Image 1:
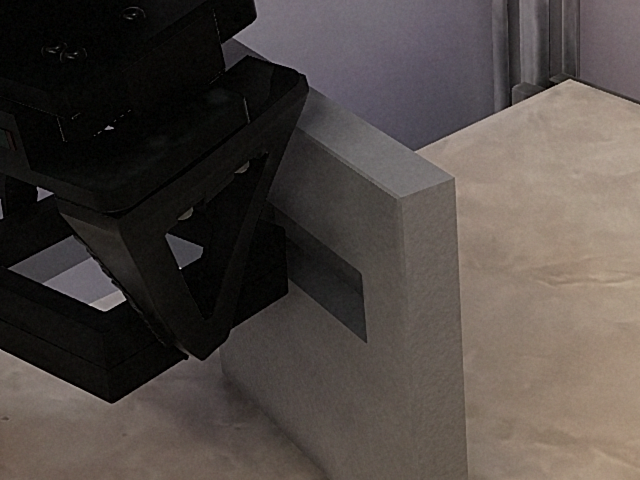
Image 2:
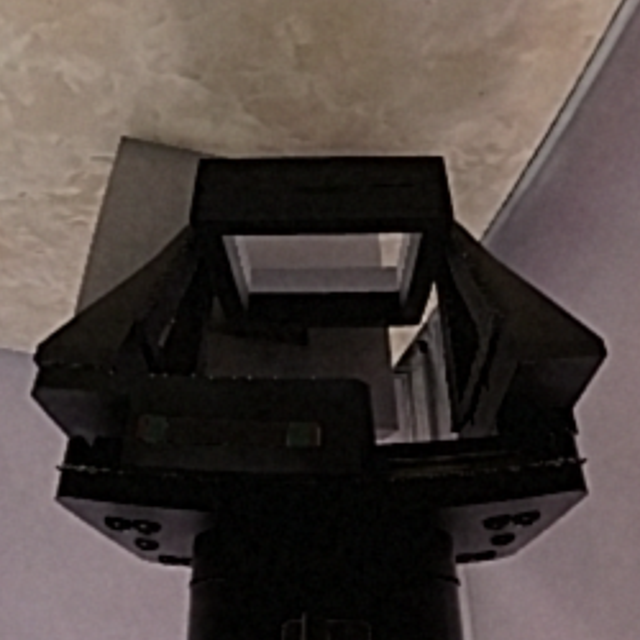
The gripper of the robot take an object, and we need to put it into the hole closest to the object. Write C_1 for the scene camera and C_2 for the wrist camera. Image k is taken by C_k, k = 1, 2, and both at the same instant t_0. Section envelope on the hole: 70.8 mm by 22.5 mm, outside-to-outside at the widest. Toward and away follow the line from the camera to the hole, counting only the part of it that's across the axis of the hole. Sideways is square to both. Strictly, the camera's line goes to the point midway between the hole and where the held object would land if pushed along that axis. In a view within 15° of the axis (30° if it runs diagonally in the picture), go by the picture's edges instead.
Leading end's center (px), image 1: (198, 226)
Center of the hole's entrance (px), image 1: (297, 255)
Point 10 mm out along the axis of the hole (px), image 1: (267, 267)
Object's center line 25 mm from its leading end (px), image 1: (137, 260)
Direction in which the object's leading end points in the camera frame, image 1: [0.64, -0.39, 0.67]
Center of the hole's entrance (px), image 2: (228, 308)
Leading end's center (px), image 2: (324, 303)
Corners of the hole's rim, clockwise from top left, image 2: (140, 267), (316, 296), (318, 347), (131, 319)
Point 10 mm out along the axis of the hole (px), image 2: (233, 295)
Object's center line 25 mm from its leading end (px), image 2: (323, 269)
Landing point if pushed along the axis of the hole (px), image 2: (311, 320)
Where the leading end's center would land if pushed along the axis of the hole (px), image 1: (242, 210)

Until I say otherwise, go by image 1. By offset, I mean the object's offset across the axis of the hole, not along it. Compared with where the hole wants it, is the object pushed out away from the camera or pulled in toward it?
Pushed out

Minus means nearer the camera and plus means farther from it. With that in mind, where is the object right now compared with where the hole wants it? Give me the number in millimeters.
+28 mm

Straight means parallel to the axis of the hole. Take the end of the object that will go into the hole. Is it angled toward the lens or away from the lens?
Away from the lens

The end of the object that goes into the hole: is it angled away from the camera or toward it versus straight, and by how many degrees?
Away from the camera, 19°

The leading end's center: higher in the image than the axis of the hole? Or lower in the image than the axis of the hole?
Higher

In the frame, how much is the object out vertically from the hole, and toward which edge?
18 mm, toward the top edge
